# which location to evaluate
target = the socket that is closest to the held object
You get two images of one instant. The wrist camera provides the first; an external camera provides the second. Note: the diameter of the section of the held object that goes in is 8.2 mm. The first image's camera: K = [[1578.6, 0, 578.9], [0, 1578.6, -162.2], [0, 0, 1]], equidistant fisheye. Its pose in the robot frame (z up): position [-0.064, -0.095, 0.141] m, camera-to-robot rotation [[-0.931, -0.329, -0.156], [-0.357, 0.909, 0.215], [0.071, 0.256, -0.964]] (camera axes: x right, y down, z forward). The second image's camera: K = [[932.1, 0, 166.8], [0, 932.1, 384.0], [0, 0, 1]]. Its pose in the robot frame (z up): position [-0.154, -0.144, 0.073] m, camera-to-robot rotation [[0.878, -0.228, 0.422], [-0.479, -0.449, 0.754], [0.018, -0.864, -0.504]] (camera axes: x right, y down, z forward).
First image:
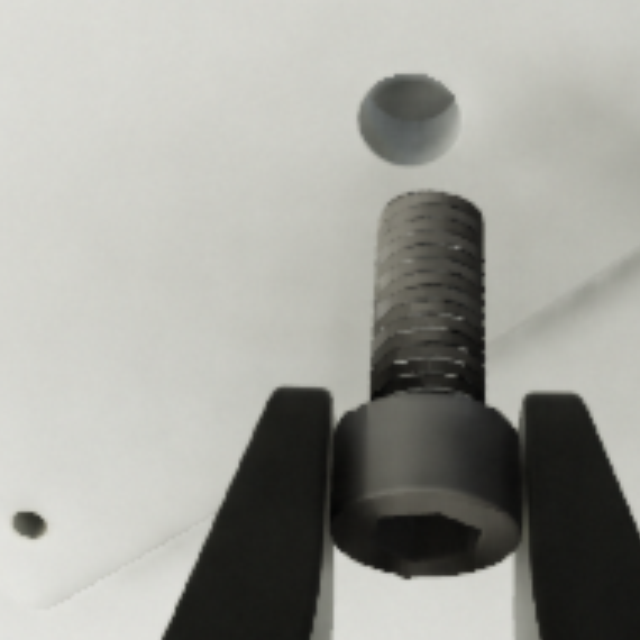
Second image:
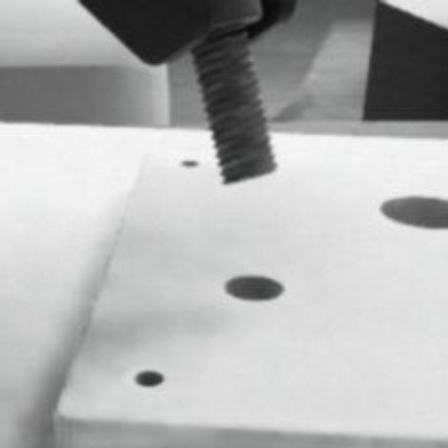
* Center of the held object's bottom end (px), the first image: (430, 219)
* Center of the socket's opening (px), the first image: (410, 121)
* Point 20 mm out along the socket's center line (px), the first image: (403, 231)
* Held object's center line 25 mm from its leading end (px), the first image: (426, 500)
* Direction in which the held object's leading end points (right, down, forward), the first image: [-0.05, -0.60, 0.80]
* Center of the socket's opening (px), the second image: (253, 287)
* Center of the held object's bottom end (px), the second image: (250, 177)
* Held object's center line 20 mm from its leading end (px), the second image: (215, 30)
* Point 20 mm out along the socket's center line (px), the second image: (263, 156)
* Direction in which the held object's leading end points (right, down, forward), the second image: [0.26, 0.93, 0.25]
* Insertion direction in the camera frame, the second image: [-0.02, 0.86, 0.50]
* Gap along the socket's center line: 1.74 cm
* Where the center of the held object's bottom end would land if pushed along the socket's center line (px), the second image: (243, 290)
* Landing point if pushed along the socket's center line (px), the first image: (433, 124)
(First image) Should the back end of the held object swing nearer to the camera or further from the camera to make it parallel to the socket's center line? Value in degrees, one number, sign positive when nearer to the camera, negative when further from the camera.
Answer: 22
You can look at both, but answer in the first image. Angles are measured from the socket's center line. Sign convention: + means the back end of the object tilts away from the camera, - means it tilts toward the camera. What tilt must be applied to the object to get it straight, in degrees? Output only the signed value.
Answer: -22
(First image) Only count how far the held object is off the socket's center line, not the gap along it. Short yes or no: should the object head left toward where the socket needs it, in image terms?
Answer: Yes
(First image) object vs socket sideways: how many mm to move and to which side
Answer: 2.1 mm, left
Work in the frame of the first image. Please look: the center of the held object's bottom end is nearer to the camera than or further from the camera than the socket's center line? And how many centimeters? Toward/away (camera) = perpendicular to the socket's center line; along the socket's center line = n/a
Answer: Further, 0.02 cm
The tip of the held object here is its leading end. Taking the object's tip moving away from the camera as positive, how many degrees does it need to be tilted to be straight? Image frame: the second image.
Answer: 14°
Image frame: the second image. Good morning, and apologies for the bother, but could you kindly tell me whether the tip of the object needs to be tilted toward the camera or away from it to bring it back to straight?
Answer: Away
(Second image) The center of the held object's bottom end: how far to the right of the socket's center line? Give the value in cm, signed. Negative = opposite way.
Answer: -0.15
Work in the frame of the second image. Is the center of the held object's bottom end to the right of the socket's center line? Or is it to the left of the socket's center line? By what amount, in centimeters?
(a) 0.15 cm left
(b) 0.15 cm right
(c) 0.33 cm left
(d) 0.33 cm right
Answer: a
